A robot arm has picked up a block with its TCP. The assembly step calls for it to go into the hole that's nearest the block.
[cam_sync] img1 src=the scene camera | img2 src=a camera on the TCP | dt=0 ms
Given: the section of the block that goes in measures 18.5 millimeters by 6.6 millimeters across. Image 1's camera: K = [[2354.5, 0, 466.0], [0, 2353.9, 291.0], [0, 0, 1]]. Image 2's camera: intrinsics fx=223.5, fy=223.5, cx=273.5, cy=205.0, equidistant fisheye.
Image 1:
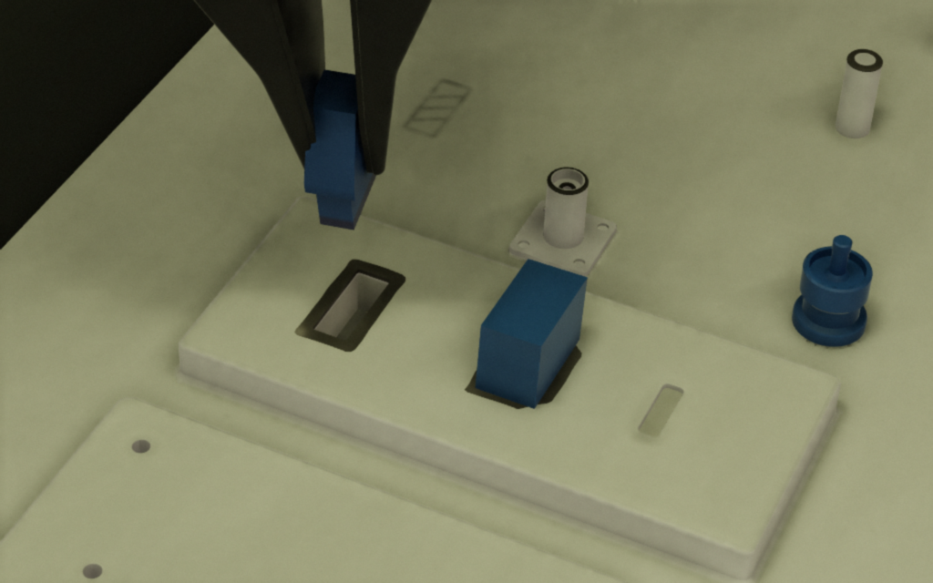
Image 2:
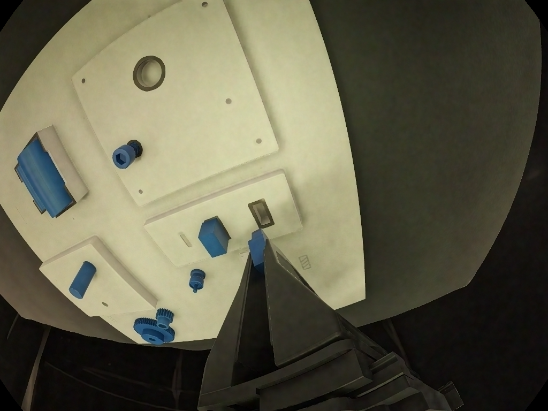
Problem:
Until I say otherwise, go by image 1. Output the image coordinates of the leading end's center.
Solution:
(351, 191)
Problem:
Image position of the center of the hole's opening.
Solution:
(352, 304)
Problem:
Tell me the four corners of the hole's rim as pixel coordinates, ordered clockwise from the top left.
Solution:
(357, 268), (391, 280), (346, 341), (311, 328)
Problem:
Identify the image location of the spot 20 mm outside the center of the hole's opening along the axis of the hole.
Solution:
(351, 226)
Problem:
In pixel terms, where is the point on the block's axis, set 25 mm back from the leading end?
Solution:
(339, 94)
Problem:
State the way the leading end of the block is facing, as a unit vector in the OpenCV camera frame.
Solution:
[0.05, 0.66, 0.75]
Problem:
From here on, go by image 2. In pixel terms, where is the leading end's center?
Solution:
(264, 241)
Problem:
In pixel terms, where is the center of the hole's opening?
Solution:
(261, 214)
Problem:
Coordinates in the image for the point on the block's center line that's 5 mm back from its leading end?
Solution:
(264, 245)
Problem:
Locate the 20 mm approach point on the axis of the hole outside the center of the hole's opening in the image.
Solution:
(263, 232)
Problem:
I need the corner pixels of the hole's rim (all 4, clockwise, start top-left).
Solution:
(251, 205), (261, 202), (271, 223), (261, 226)
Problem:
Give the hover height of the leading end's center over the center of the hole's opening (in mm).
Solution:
29 mm
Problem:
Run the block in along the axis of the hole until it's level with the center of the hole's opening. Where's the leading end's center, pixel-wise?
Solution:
(261, 214)
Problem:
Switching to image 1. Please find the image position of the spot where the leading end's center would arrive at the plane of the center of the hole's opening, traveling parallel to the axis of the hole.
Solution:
(352, 305)
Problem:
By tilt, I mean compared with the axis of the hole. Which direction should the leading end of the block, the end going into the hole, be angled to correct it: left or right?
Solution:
left
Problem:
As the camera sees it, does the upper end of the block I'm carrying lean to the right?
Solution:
No
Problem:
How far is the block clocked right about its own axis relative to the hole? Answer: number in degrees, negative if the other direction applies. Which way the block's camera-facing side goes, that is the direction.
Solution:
10
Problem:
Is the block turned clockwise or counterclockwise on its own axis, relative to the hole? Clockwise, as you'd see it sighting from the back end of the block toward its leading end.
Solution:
counterclockwise
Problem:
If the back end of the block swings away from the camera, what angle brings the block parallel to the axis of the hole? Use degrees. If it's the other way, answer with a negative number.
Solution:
6
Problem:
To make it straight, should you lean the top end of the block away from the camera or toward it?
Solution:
away
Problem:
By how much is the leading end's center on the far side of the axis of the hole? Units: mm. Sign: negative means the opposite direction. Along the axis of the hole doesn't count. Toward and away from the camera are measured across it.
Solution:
0
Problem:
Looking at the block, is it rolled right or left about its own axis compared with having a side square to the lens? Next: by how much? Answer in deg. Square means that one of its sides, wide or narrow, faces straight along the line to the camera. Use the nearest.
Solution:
left, 22°
